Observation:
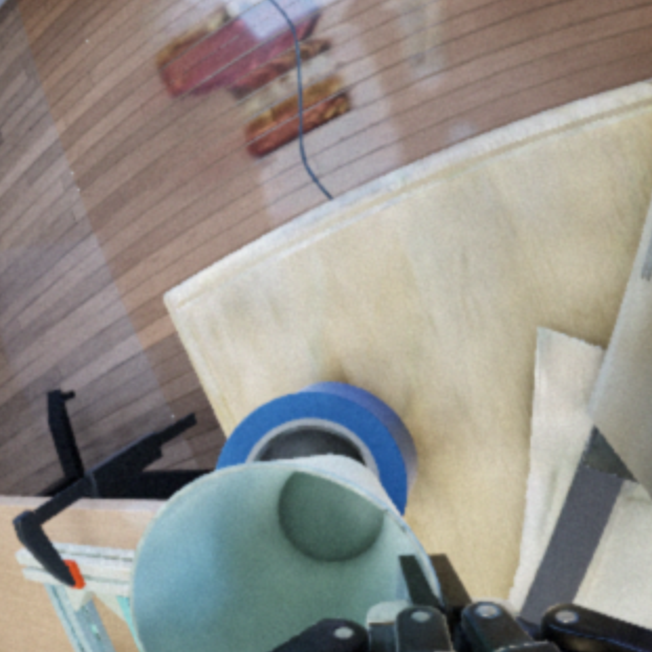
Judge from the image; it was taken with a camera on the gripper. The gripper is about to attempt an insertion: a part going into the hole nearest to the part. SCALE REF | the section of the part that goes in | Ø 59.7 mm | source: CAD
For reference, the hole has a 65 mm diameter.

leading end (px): x=331, y=509
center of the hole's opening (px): x=310, y=487
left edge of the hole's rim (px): x=246, y=487
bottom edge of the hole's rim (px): x=310, y=551
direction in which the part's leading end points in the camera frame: [0.06, -0.15, 0.99]
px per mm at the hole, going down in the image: 2.0
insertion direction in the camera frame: [-0.06, 0.09, 0.99]
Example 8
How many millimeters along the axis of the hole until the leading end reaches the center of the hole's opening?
Hard to tell when looking along the axis: probably 0 to 19 mm. A side view would settle it.
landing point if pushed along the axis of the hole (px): x=331, y=509
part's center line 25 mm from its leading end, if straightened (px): x=331, y=510
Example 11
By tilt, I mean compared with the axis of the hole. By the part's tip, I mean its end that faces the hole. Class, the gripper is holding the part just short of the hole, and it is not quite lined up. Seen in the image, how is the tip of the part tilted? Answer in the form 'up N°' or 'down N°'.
up 13.8°
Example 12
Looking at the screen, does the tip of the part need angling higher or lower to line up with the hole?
Lower
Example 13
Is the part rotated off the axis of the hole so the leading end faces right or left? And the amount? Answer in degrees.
6.6° right
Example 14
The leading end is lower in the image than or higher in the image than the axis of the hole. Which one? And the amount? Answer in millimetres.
11.0 mm lower
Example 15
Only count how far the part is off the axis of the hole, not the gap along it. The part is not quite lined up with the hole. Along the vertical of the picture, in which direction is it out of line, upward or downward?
Downward
